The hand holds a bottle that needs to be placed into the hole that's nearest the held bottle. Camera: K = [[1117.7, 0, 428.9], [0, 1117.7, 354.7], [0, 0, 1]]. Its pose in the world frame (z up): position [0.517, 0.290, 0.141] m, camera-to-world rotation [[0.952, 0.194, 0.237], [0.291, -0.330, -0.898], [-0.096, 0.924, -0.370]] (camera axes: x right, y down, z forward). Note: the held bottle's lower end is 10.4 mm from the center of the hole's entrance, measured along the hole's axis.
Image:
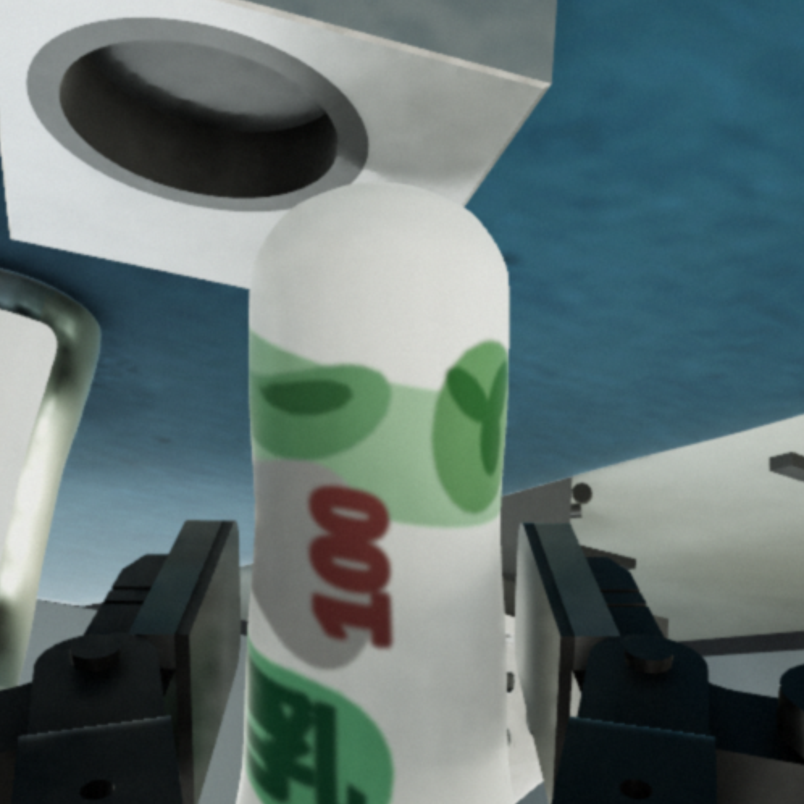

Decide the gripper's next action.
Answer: Swing the bottle's tail end 7° left and 8° to the near side, pivoting on its leading end. Shift the bottle 27 mm left and 6 mm to the far side. Then guide it straight in.
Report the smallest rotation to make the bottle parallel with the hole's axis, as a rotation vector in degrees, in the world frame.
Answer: [-7, -8, 0]
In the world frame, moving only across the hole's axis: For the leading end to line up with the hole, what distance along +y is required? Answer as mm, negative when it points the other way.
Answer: -8
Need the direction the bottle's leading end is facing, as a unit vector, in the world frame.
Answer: [-0.14, 0.13, -0.98]
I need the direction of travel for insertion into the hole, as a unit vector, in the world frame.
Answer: [0.00, 0.00, -1.00]
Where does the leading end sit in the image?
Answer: (380, 204)
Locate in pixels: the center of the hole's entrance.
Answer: (201, 128)
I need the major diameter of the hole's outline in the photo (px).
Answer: 285 px
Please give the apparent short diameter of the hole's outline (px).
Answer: 146 px
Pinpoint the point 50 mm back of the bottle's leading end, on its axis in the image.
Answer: (377, 560)
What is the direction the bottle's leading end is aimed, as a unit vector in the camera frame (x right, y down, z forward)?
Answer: [0.00, -0.98, 0.21]
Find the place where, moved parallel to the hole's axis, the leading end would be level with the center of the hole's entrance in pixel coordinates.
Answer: (388, 142)
